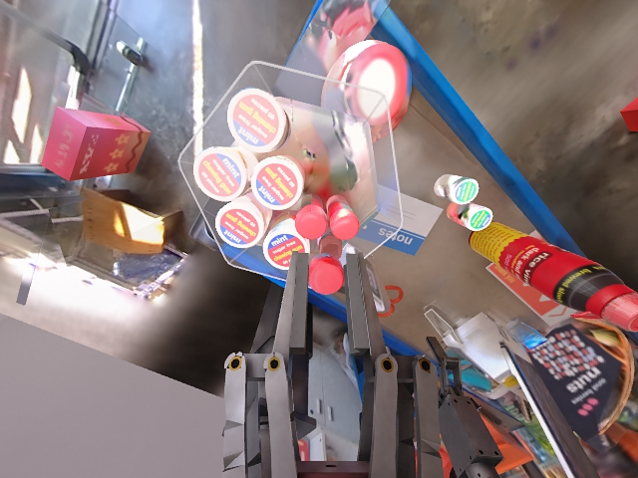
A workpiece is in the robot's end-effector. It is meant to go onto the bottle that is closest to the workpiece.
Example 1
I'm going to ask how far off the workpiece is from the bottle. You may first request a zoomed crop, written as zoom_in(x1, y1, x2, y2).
zoom_in(270, 190, 370, 290)
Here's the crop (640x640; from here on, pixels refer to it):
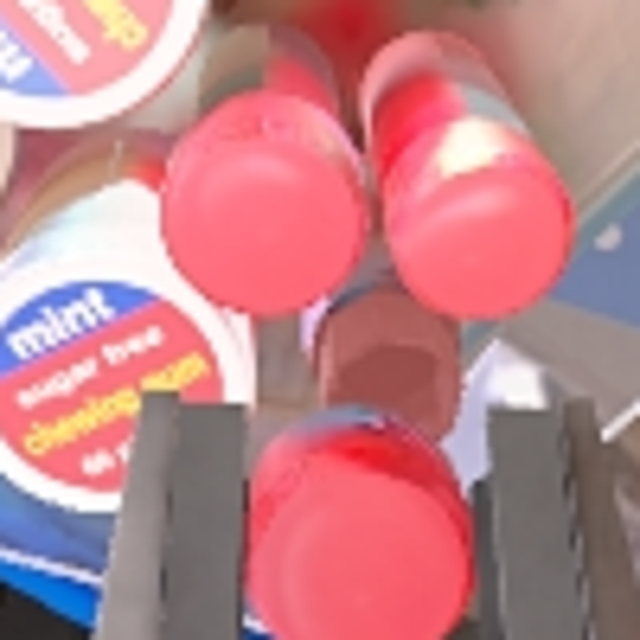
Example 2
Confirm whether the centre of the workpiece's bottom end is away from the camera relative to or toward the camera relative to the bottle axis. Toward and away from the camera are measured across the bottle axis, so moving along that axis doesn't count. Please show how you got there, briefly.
Leading end at [353, 508], bottle at [393, 398]
Gap along the axis ≈ 41.2 mm
Pushed straight on, it lands at [339, 368]
Its miss has a component of 37.0 px toward the camera
Scale that way ≈ 5.46 px/mm
Offset = 37.0 / 5.46 = 6.8 mm
Answer: Toward
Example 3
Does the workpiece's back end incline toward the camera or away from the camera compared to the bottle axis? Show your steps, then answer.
If it were straight, the workpiece would be seen about 33° from end-on
It's seen about 22° from end-on
Its back end leans 33 - 22 = 11° toward the camera, so its leading end points away from the camera
Answer: Toward
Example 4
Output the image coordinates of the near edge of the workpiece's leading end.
[338, 405]
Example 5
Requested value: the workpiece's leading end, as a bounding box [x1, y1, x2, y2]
[246, 405, 461, 607]
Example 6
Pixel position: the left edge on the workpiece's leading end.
[245, 523]
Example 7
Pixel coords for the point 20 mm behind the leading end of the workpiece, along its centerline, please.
[360, 573]
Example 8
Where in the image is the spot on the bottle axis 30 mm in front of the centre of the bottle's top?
[411, 497]
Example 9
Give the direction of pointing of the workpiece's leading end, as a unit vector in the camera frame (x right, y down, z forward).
[-0.01, -0.24, 0.97]
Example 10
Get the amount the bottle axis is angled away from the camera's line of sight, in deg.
28°
